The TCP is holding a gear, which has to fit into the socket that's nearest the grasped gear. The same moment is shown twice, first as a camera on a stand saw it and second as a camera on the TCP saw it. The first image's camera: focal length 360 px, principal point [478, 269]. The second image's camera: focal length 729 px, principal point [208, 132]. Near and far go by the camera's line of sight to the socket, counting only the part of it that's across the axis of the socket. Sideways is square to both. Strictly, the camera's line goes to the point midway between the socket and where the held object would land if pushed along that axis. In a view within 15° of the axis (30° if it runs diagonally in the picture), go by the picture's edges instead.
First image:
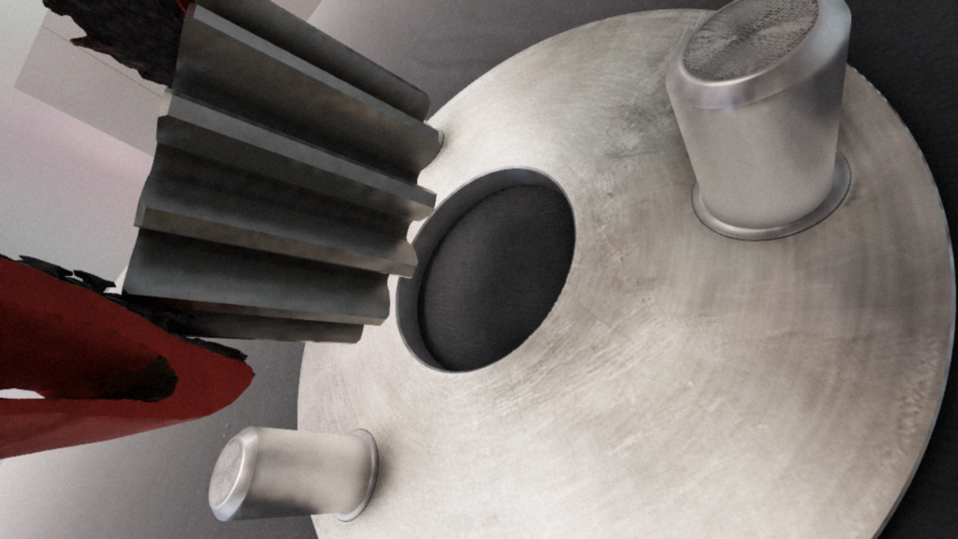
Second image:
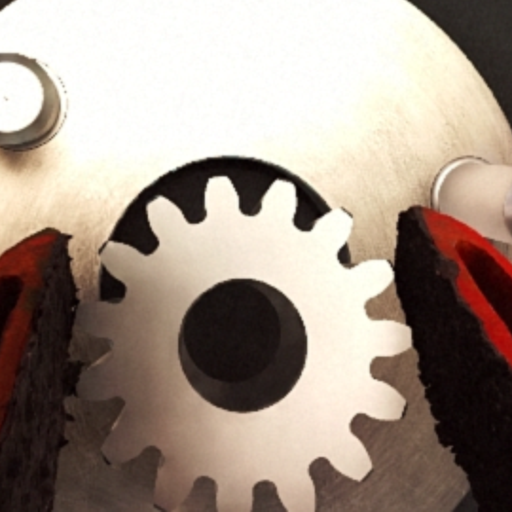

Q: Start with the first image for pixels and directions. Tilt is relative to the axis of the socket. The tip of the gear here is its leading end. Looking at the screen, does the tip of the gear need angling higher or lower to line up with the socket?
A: Lower
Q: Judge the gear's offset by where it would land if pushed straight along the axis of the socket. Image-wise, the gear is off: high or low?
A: Low
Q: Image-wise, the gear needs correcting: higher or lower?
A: Higher
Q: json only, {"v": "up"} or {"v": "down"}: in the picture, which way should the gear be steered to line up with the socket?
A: {"v": "up"}
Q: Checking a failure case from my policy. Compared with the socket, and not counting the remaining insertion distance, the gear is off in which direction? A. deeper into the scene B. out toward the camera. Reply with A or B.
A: B
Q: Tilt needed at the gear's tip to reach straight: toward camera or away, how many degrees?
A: Away, 2°
